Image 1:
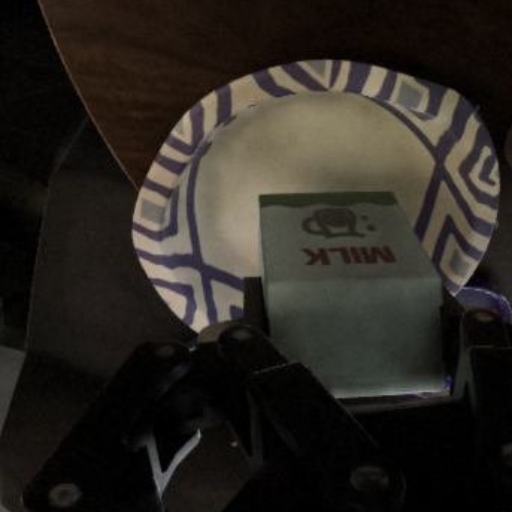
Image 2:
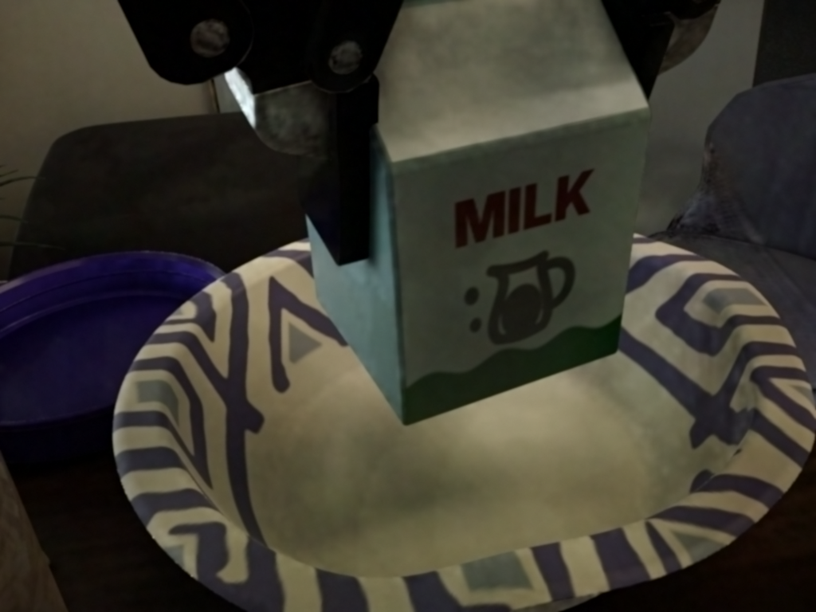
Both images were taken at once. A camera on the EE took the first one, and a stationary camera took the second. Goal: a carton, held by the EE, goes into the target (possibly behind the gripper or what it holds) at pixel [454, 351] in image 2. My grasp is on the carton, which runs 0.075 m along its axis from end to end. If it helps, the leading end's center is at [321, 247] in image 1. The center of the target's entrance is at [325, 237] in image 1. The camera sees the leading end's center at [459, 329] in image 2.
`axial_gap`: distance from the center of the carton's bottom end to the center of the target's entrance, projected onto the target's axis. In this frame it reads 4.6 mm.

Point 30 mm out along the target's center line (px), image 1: [339, 288]
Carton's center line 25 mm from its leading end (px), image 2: [459, 231]
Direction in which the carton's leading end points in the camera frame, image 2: [0.04, 0.82, 0.57]
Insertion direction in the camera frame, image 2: [0.08, 0.85, 0.51]
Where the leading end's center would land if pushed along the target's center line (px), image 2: [460, 345]
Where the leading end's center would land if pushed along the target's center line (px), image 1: [320, 240]
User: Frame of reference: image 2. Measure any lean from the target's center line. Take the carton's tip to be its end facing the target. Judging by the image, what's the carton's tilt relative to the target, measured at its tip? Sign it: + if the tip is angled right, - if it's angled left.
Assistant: -3°
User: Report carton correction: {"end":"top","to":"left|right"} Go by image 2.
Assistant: {"end":"top","to":"left"}
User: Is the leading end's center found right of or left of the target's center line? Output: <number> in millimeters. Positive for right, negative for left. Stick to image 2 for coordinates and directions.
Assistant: +1.4
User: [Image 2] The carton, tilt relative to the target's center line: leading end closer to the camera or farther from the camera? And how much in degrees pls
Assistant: 3° farther
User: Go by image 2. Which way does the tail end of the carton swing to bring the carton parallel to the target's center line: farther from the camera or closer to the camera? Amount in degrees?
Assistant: 3° farther
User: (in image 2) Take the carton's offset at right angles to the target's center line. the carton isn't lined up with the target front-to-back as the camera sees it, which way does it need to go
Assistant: forward, toward the camera
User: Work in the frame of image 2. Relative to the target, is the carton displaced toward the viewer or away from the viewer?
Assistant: Away from the viewer
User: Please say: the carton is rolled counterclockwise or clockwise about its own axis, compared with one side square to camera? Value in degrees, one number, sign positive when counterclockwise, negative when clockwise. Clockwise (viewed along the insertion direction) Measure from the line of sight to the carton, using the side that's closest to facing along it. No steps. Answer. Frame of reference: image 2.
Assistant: +28
